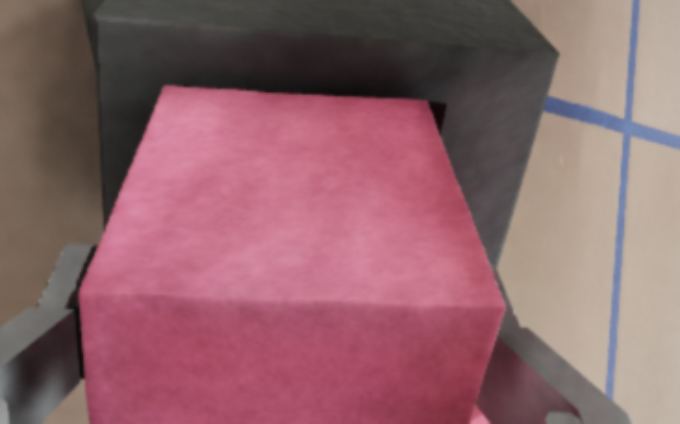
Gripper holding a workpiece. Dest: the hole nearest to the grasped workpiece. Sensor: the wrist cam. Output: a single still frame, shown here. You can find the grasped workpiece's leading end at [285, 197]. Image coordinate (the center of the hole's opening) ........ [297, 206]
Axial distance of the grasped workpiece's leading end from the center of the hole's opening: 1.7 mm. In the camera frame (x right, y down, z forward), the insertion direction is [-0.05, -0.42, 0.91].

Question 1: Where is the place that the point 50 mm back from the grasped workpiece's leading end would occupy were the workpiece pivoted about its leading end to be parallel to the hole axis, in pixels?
[281, 388]
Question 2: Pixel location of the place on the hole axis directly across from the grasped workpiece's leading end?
[297, 210]
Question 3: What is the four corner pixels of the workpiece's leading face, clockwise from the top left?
[158, 81], [427, 98], [388, 292], [161, 285]
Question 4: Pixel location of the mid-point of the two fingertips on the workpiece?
[284, 273]
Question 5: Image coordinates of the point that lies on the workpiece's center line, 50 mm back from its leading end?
[284, 391]
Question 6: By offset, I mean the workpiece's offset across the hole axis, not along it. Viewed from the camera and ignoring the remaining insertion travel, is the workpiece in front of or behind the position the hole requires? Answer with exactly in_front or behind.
in_front
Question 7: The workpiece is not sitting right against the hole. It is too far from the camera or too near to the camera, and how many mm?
Too near to the camera, by 3.8 mm.
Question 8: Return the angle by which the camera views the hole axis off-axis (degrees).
39 degrees
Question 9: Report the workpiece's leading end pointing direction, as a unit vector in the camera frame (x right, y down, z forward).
[-0.06, -0.43, 0.90]
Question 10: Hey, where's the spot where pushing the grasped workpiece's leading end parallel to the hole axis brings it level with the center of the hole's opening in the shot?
[285, 193]
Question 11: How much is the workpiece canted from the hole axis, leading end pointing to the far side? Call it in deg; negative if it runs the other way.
-1
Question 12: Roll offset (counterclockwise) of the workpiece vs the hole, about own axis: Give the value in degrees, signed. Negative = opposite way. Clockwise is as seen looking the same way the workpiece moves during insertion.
0
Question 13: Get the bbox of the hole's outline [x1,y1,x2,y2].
[166, 82, 447, 306]
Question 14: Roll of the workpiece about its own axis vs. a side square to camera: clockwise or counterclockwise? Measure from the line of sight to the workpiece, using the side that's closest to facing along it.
Clockwise
